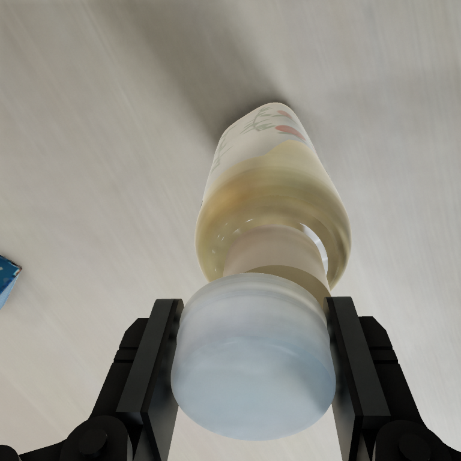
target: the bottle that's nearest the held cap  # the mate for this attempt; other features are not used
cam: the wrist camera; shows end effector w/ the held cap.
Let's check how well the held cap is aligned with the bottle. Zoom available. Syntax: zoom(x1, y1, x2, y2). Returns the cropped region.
zoom(140, 170, 410, 440)
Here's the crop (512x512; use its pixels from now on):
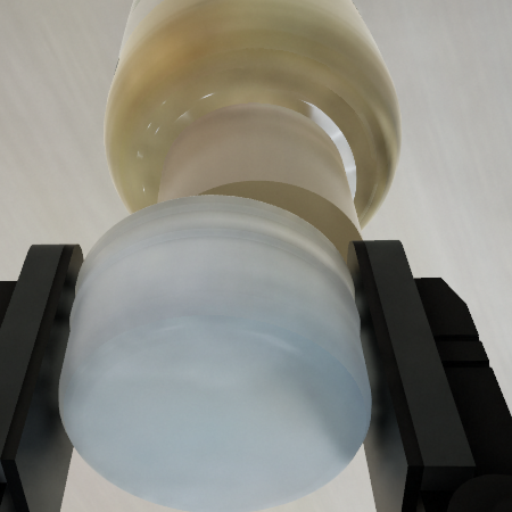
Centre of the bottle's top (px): (256, 272)
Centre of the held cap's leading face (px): (213, 305)
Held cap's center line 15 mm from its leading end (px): (213, 389)
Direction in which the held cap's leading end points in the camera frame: [0.06, -0.51, 0.86]
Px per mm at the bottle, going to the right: 6.2
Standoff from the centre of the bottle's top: 10 mm
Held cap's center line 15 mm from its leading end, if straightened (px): (211, 385)
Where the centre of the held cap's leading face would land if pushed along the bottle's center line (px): (215, 261)
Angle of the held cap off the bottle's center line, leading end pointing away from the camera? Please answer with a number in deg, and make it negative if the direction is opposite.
-3
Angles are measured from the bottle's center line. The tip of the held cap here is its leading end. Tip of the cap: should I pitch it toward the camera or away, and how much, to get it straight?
Away, 3°
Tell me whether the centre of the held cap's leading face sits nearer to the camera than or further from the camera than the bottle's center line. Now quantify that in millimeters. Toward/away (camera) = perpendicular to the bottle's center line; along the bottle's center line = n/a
2 mm nearer
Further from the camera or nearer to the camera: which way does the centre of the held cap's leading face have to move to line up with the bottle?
Further
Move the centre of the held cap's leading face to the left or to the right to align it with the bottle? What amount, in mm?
7 mm right
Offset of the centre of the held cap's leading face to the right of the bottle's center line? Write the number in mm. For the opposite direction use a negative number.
-7
